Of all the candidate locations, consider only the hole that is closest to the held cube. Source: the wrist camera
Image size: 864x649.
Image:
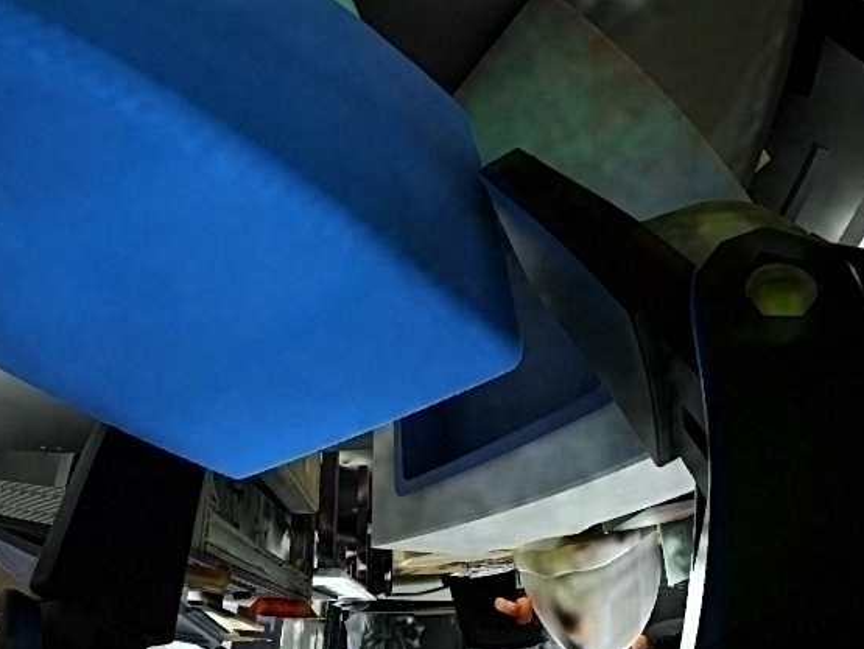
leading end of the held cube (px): (359, 297)
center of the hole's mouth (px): (470, 329)
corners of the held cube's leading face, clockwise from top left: (290, 269), (476, 111), (530, 370), (238, 484)
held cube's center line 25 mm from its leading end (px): (232, 217)
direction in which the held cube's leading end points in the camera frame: [0.79, 0.44, 0.42]
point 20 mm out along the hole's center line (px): (401, 302)
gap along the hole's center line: 38.0 mm
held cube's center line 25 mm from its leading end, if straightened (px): (216, 248)
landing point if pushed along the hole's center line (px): (517, 357)

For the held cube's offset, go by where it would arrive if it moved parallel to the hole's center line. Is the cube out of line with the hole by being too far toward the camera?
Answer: Yes

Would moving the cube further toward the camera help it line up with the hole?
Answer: No

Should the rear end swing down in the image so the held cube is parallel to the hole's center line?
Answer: yes

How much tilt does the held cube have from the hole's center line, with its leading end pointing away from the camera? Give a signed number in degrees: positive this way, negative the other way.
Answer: 5

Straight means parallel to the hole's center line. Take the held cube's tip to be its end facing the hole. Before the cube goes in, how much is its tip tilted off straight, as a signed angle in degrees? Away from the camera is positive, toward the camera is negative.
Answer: +5°

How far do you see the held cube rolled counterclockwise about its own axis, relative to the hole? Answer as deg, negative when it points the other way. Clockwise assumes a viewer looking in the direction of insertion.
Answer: 0
